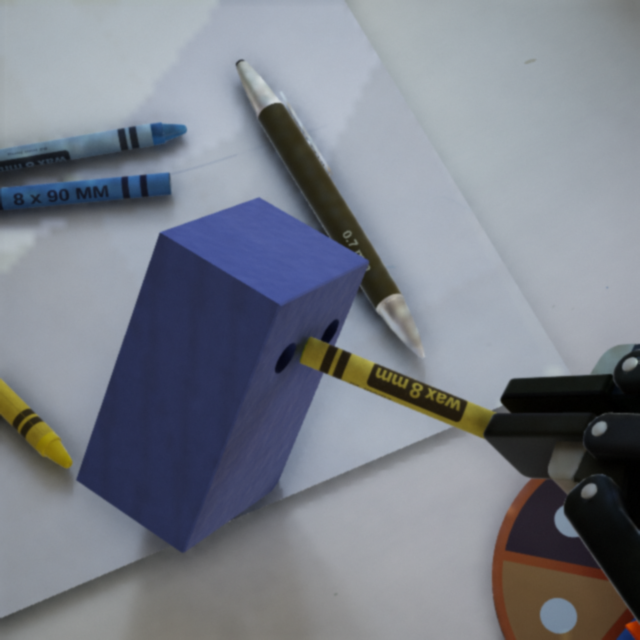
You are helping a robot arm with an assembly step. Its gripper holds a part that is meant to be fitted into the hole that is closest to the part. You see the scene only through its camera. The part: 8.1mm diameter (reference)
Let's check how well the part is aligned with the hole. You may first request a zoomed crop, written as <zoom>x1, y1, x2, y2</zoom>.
<zoom>250, 280, 410, 440</zoom>
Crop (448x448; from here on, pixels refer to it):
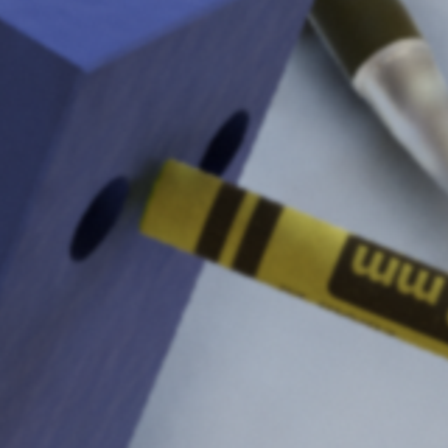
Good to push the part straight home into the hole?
No. Tilt the part's back end 9 degrees toward the bottom of the picture and 14 degrees to the near side, pivoting on its leading end. Move the part 4.9 mm toward the bottom of the picture and 5.7 mm to the near side. Then guide it straight in.
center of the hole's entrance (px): (99, 218)
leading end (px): (152, 194)
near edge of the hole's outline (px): (85, 210)
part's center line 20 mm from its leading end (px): (336, 270)
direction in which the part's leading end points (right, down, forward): [-0.92, -0.38, 0.06]
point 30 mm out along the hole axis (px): (349, 373)
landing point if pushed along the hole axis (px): (139, 186)
